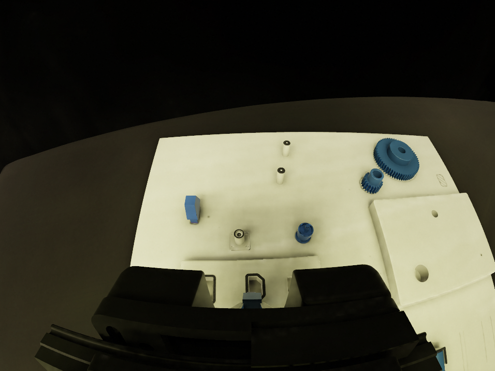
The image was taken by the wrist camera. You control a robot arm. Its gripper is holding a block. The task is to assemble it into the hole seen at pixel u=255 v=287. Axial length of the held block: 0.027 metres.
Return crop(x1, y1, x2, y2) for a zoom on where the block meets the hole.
crop(210, 250, 320, 360)
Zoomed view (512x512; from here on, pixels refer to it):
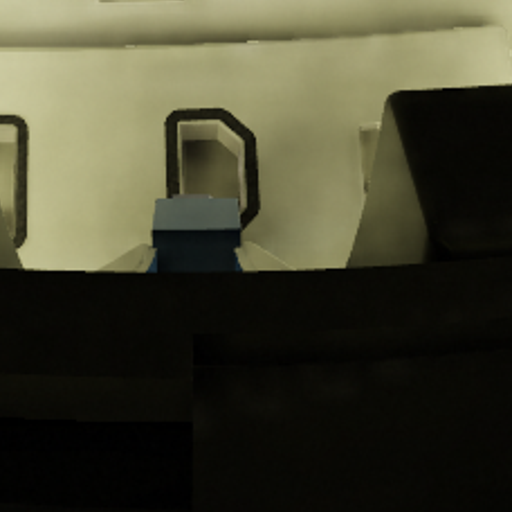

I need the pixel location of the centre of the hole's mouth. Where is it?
(212, 175)

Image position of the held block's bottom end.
(197, 243)

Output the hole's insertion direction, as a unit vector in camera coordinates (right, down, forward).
[0.02, 0.59, 0.81]

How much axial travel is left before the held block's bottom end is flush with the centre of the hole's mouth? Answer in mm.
Can't tell exactly when looking along the axis: probably 0 to 17 mm. A look from the side would help.

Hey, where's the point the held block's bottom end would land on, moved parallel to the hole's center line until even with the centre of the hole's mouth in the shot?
(197, 249)

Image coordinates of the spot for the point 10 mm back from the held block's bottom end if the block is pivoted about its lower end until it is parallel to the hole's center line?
(197, 233)

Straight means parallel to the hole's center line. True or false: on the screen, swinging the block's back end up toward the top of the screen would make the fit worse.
False

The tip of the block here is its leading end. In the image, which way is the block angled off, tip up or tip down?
Tip up

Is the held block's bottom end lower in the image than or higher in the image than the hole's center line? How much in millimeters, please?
12.9 mm lower

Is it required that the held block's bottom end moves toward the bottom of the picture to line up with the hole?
No

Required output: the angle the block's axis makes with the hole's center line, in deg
26
